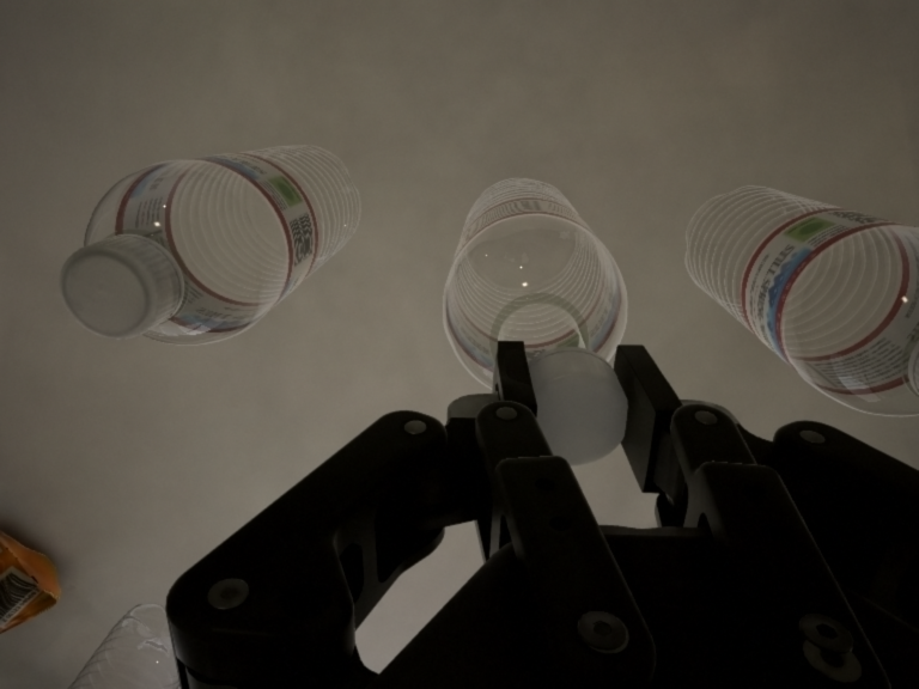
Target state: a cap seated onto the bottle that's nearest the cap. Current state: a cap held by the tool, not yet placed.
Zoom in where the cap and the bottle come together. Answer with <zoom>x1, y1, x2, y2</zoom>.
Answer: <zoom>440, 220, 670, 450</zoom>
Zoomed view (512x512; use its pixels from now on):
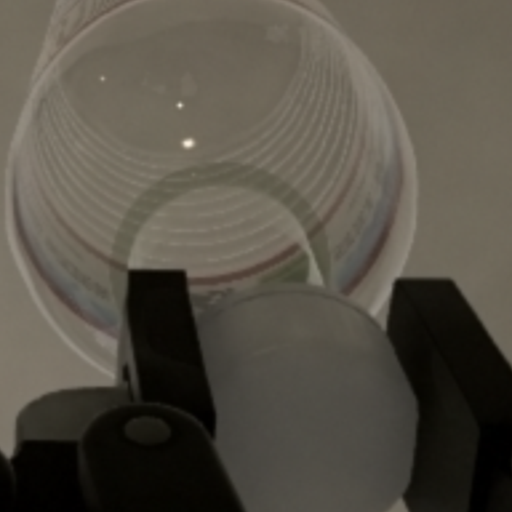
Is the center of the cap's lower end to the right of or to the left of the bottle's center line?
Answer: right
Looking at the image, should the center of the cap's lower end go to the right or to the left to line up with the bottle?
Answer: left
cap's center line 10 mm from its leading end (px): (293, 428)
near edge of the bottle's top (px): (196, 166)
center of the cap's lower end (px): (279, 388)
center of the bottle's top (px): (219, 272)
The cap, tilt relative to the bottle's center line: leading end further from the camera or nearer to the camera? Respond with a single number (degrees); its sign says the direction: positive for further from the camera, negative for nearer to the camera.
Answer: -3
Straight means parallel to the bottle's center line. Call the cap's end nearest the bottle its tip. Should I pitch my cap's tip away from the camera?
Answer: Yes.
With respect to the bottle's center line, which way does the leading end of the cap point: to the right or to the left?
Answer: left
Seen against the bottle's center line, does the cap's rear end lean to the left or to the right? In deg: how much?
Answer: 2 degrees right
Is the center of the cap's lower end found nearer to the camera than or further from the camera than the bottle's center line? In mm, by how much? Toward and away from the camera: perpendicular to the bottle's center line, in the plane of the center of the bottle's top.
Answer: 8.6 mm further
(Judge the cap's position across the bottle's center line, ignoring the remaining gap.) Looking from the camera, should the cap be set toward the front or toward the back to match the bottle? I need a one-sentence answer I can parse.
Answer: It should be set toward the front.
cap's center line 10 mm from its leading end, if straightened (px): (288, 424)
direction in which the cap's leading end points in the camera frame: [0.00, -0.39, 0.92]
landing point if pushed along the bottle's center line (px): (264, 324)
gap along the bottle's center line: 20.5 mm
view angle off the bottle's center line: 20 degrees
